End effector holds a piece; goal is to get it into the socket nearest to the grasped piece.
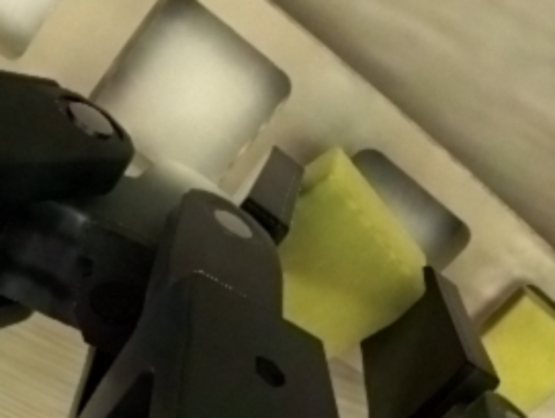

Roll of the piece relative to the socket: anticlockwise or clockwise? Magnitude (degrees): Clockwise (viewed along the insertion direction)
Clockwise, 12 degrees
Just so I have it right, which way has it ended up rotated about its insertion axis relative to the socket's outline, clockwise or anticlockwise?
Clockwise
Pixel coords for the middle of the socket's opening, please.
(369, 249)
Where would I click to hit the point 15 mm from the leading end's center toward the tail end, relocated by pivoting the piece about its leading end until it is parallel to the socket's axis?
(325, 273)
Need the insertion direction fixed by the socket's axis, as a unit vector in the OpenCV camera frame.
[-0.04, -0.31, 0.95]
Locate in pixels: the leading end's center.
(324, 241)
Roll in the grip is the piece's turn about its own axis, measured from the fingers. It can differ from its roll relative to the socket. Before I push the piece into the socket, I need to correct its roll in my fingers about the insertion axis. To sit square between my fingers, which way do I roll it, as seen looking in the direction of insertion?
Counterclockwise
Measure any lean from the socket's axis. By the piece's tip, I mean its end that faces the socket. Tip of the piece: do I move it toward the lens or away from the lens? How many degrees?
Away from the lens, 2°
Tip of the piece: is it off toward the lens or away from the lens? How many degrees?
Toward the lens, 2°
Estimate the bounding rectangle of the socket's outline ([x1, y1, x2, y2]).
[258, 140, 478, 342]
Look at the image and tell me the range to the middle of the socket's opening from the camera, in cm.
13.0 cm
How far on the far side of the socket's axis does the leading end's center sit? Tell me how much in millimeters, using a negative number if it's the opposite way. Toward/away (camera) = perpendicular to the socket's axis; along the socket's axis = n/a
-5.9
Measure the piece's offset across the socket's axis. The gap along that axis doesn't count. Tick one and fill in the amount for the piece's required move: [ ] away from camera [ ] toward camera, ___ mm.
Away from camera, 5.9 mm
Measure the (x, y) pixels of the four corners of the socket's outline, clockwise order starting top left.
(366, 140), (478, 234), (370, 342), (258, 262)
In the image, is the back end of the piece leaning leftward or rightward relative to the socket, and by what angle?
Leftward, 6°
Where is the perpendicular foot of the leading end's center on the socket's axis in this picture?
(371, 261)
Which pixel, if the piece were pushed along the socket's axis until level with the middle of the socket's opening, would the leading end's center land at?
(324, 229)
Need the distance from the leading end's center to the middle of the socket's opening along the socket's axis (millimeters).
6.2 mm
